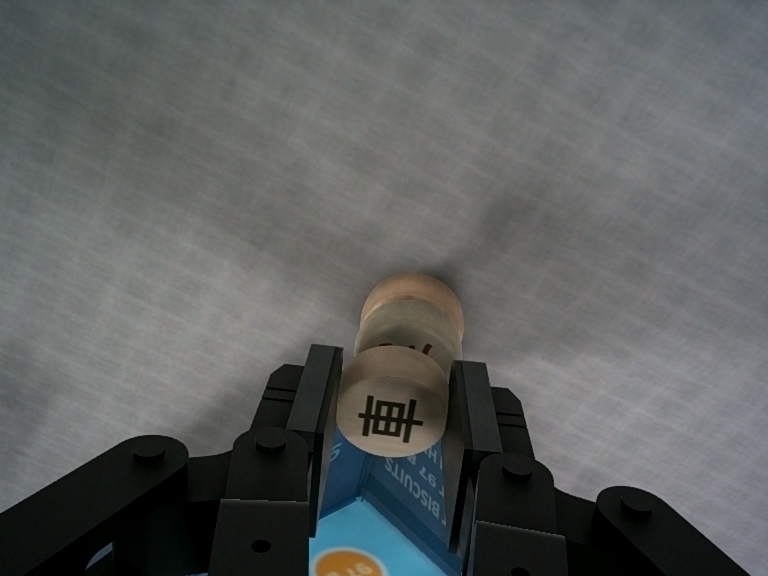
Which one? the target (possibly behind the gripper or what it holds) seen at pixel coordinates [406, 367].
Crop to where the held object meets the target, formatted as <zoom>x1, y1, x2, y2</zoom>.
<zoom>300, 260, 520, 480</zoom>
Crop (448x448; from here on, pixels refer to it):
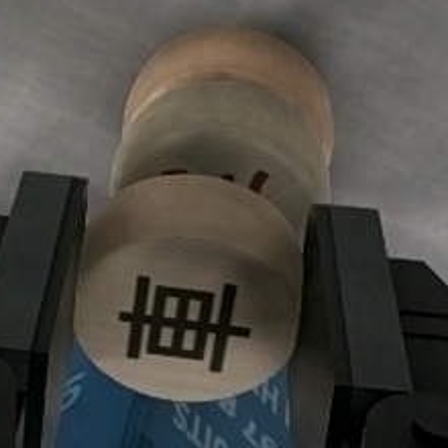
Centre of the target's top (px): (215, 218)
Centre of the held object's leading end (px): (191, 256)
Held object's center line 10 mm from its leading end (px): (185, 321)
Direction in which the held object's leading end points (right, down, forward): [0.07, -0.58, 0.81]
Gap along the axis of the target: 7.7 mm
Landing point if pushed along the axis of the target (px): (197, 212)
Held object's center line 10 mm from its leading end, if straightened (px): (181, 318)
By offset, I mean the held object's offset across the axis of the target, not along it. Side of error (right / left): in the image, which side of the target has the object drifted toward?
Left
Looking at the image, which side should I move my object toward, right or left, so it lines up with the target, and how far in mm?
Right, 2.1 mm
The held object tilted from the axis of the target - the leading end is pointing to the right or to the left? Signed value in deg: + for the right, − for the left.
-3
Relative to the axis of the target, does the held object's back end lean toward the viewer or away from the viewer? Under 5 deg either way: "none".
none
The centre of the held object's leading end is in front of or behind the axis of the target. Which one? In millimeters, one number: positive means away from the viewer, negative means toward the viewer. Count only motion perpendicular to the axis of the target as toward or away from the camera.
-0.3
